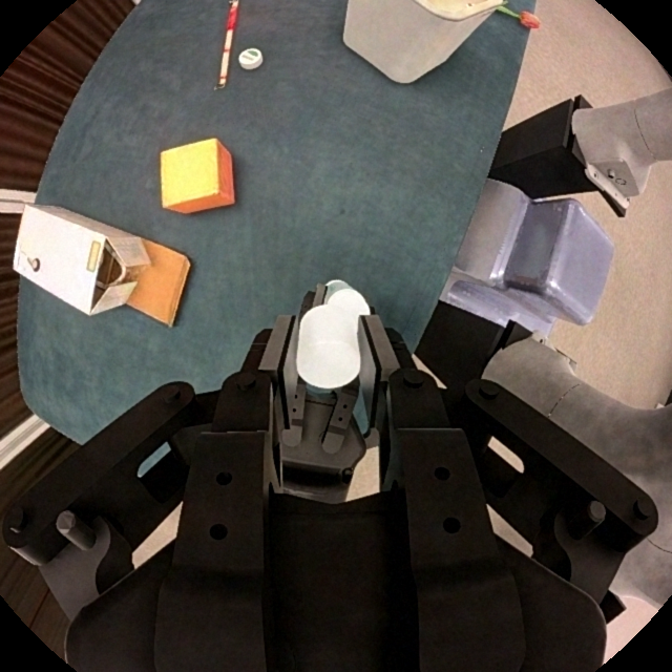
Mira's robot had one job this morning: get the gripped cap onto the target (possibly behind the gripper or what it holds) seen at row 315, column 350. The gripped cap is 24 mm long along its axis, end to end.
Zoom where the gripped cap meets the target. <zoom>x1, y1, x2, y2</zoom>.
<zoom>260, 260, 390, 390</zoom>
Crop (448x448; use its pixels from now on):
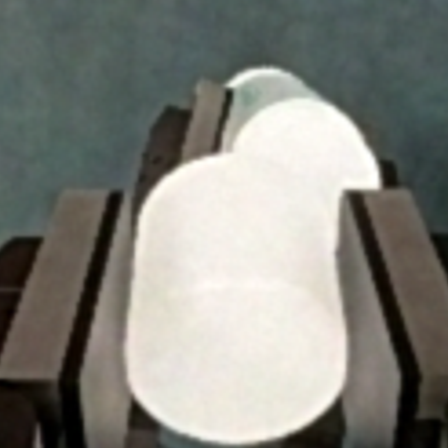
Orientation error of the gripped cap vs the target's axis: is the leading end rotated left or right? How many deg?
3° right
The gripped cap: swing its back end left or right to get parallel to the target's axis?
Right
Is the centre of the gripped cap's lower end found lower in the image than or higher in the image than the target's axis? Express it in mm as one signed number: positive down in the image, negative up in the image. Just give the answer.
0.2
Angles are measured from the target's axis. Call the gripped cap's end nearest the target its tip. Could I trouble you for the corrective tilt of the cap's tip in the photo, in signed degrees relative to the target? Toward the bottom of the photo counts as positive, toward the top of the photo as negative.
+21°
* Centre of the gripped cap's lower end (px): (234, 235)
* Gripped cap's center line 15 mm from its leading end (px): (235, 314)
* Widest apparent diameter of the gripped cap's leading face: 192 px
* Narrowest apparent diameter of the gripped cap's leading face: 157 px
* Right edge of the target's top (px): (380, 188)
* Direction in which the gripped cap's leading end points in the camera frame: [-0.03, -0.60, 0.80]
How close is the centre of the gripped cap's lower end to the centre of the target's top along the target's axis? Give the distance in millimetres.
Hard to tell when looking along the axis: probably 22 to 38 mm. A side view would settle it.
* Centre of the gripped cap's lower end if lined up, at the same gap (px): (340, 232)
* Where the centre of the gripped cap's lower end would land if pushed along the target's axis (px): (223, 192)
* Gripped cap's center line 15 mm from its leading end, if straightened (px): (242, 270)
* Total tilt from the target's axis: 21°
